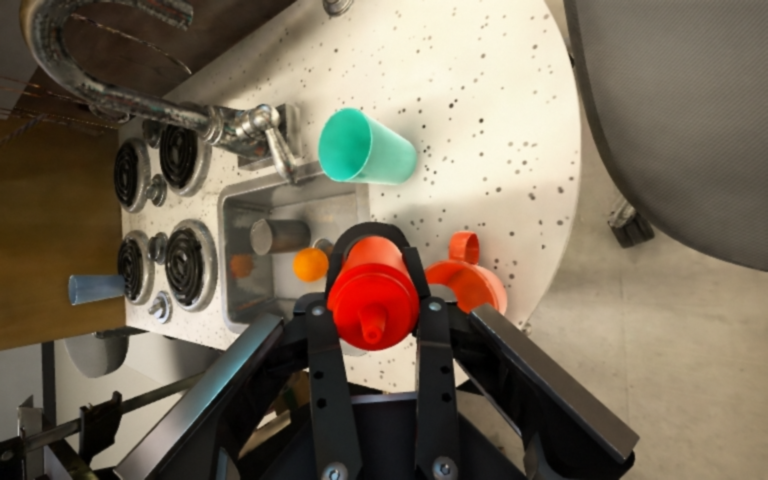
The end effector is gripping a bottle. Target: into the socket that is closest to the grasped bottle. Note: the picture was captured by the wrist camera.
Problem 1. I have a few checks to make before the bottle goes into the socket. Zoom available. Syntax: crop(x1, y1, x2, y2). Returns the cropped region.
crop(300, 170, 470, 340)
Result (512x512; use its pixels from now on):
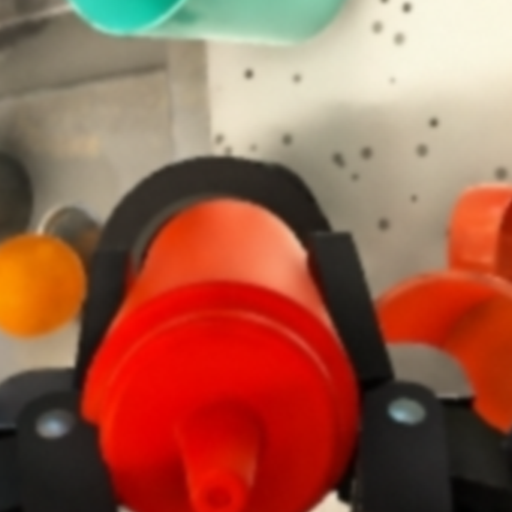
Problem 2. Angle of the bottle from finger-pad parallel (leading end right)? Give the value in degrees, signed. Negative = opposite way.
-2
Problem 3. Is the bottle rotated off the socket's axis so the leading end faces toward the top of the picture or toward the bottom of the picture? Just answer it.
up
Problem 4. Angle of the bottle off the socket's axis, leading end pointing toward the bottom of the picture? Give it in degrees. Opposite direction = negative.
-7
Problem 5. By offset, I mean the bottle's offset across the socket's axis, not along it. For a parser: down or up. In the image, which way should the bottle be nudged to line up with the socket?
down
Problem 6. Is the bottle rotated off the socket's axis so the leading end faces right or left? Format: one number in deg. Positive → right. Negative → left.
0
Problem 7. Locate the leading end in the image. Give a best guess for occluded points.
[226, 278]
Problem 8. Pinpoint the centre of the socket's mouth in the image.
[218, 281]
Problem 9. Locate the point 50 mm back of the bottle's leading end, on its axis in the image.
[246, 347]
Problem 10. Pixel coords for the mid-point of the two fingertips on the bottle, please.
[221, 294]
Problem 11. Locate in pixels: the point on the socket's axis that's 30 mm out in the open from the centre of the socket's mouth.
[225, 297]
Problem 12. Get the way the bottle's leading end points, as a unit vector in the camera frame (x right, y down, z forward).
[-0.09, -0.15, 0.98]
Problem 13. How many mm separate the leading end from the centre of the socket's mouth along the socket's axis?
Unclear when looking along the axis: probably 13 to 37 mm. A look from the side would settle it.
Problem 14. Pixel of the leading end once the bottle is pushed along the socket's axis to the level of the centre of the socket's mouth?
[222, 271]
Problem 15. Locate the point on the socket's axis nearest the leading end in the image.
[222, 289]
